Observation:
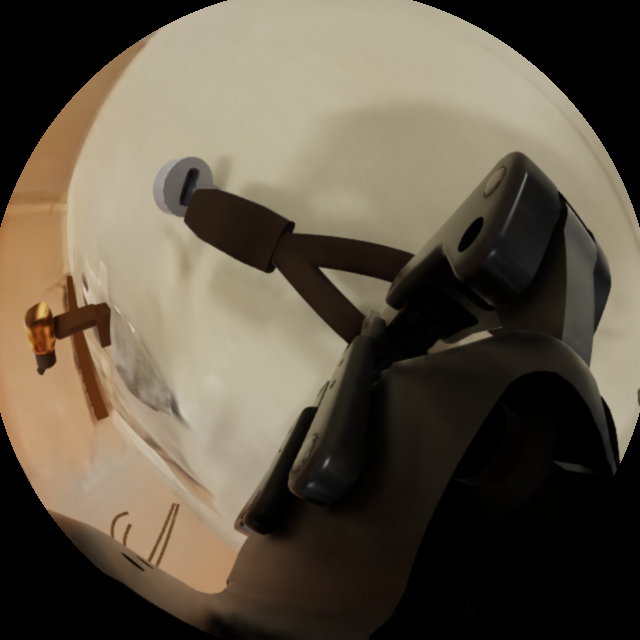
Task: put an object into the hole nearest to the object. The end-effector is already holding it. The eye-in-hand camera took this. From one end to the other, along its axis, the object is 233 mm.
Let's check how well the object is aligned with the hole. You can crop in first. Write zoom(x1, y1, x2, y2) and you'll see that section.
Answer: zoom(100, 70, 350, 320)
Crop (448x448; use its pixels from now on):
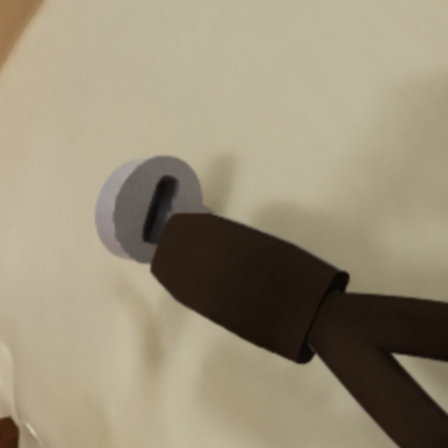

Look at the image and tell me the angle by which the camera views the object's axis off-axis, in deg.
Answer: 41.7°

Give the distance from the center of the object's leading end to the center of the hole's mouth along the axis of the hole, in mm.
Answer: 29.5 mm

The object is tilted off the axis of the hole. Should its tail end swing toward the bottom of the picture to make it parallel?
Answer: no

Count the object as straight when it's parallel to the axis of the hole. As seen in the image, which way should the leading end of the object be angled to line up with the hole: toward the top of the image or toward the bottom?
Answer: bottom

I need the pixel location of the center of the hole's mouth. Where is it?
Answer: [160, 209]

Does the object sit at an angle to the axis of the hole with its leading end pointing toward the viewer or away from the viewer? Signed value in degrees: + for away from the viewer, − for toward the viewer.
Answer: -3.8

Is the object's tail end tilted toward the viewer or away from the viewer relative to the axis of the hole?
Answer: away

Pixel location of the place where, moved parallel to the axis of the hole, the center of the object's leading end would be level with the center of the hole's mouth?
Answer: [134, 239]

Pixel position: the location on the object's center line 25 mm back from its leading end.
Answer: [207, 260]

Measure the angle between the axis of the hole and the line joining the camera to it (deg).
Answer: 34.7°

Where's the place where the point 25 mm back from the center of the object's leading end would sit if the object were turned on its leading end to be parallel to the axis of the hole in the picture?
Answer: [206, 252]

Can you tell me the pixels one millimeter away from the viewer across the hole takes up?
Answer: 1.6

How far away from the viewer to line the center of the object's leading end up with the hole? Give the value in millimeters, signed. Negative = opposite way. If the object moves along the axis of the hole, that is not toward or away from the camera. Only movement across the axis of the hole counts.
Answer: 12.0

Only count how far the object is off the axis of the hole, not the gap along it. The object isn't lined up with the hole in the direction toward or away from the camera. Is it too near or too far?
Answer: Too near
